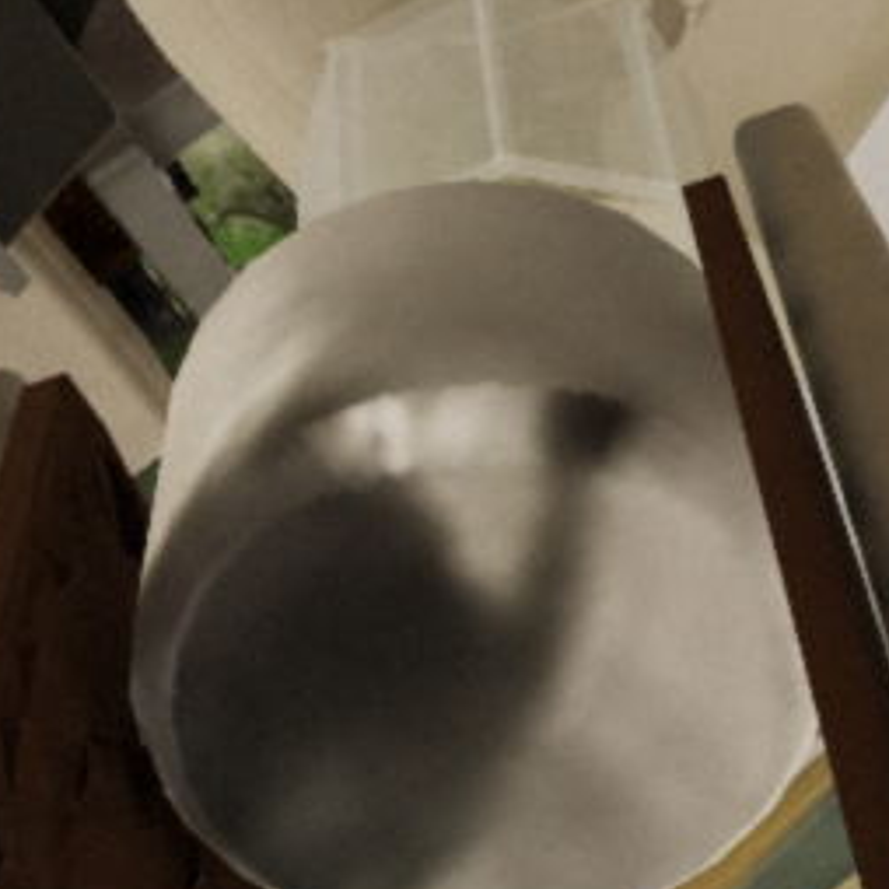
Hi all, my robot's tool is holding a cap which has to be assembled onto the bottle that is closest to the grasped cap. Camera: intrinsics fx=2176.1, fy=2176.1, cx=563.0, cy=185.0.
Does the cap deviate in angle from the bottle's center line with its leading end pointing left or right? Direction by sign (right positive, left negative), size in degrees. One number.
1
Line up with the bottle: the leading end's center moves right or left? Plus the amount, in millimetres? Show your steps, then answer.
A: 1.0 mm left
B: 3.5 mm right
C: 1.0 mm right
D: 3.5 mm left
Leading end at (470,447), bottle at (524,325)
Gap along the axis ≈ 10.8 mm
Pushed straight on, it lands at (456,296)
Its miss has a component of 64.5 px left
Scale that way ≈ 18.48 px/mm
Offset = 64.5 / 18.48 = 3.5 mm
Answer: B
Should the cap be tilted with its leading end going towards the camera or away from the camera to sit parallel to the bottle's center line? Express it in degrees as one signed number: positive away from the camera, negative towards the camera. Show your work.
If it were straight, the cap would be seen about 49° from end-on
It's seen about 33° from end-on
Its tail end leans 49 - 33 = 16° towards the camera, so its leading end points away from the camera
Answer: -16
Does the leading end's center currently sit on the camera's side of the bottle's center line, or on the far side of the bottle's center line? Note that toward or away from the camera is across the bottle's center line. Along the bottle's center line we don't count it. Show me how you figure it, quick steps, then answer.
Leading end at (470,447), bottle at (524,325)
Gap along the axis ≈ 10.8 mm
Pushed straight on, it lands at (456,296)
Its miss has a component of 36.4 px towards the camera
Scale that way ≈ 13.07 px/mm
Offset = 36.4 / 13.07 = 2.8 mm
Answer: camera's side
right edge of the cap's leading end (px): (767,416)
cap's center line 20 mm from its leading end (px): (486,713)
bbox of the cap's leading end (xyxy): [166, 179, 767, 685]
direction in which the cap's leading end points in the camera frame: [-0.07, -0.45, 0.89]
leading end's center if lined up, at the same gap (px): (542,476)
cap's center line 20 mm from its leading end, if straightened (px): (501,796)
